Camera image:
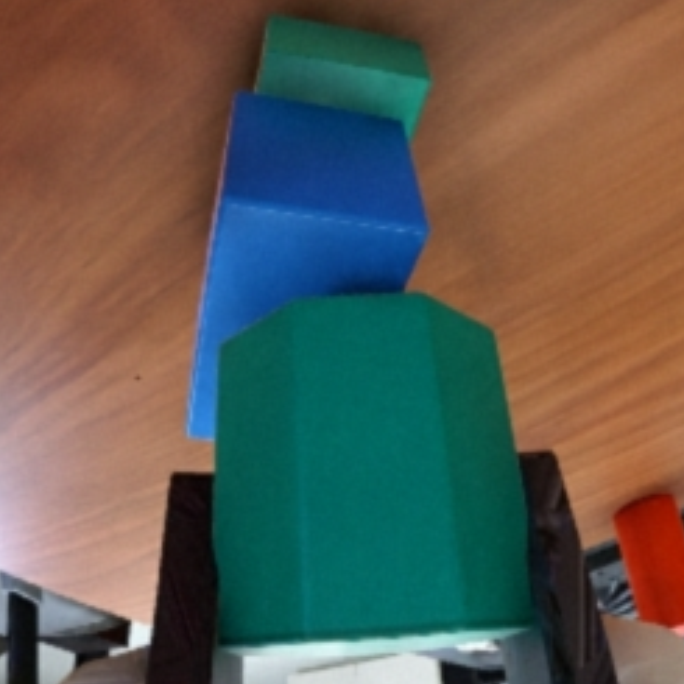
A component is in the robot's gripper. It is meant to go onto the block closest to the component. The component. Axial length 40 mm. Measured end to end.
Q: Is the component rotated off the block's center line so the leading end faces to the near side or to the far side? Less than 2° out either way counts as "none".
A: Near side
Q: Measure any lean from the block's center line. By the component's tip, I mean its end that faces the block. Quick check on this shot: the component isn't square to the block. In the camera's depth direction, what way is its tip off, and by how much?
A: Toward the camera, 11°
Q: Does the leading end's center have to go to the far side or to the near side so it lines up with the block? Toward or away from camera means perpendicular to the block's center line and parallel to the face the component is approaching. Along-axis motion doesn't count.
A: Far side
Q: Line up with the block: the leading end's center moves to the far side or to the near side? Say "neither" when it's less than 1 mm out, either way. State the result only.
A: Far side
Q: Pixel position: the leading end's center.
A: [356, 362]
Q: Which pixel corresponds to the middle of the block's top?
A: [287, 354]
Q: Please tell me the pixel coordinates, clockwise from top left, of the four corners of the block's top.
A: [218, 196], [434, 230], [332, 454], [183, 438]
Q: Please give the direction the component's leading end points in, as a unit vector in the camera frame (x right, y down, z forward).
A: [-0.06, -0.78, 0.62]
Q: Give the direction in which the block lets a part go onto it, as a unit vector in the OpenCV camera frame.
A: [-0.06, -0.65, 0.76]
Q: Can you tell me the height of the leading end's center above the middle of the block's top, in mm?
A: 9
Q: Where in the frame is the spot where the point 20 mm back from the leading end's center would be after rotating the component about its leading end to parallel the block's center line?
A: [367, 485]
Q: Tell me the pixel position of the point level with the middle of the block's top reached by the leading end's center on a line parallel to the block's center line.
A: [352, 316]
